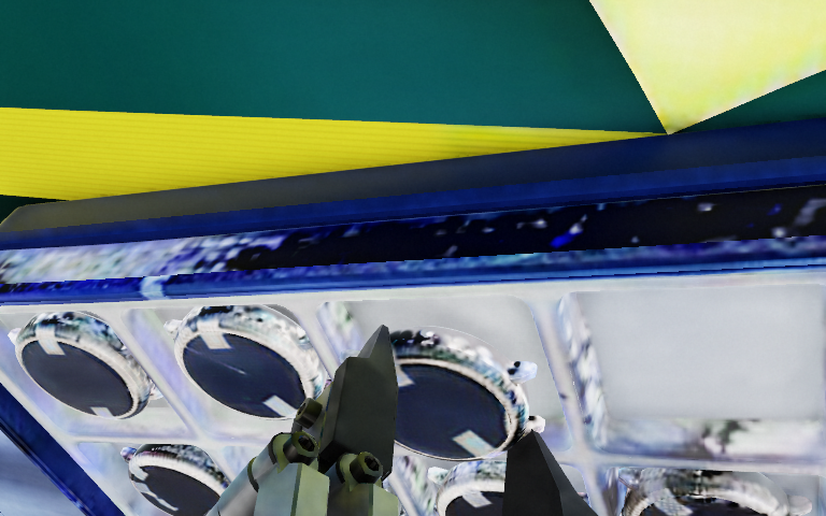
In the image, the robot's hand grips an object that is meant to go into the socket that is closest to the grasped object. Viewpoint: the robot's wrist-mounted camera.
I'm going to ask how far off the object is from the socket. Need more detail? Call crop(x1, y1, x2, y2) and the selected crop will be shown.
crop(210, 66, 660, 516)
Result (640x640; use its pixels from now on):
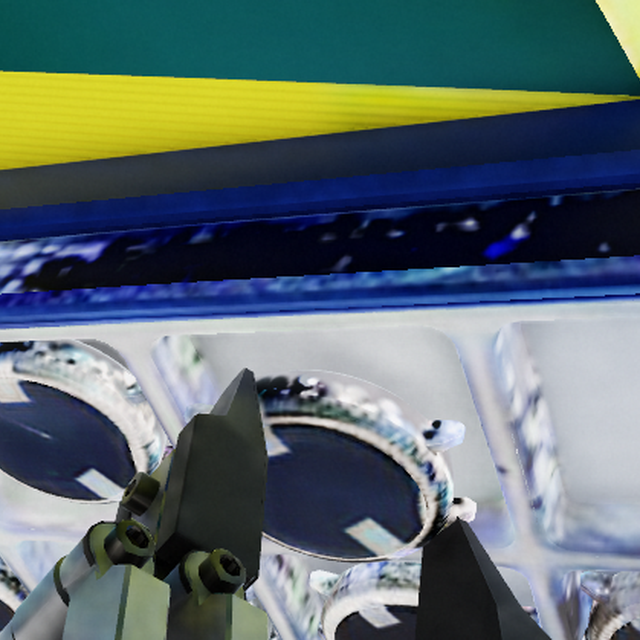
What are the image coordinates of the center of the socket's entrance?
[336, 447]
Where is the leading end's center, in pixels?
[335, 442]
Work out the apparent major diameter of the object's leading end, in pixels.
228 px
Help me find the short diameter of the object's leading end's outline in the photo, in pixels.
139 px
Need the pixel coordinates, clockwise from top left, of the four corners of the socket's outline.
[140, 335], [451, 325], [520, 551], [250, 538]
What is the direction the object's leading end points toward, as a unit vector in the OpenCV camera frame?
[0.25, -0.67, 0.70]
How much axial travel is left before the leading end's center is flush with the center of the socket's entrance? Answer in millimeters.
0.8 mm
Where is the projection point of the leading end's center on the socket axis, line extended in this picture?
[335, 450]
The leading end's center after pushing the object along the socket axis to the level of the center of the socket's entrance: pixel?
[336, 439]
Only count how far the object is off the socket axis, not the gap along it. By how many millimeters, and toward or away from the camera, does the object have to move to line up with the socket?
2.3 mm away from the camera.
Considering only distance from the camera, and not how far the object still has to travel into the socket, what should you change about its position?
Move it farther from the camera
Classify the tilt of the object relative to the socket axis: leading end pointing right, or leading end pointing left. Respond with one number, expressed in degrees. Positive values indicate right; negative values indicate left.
-1
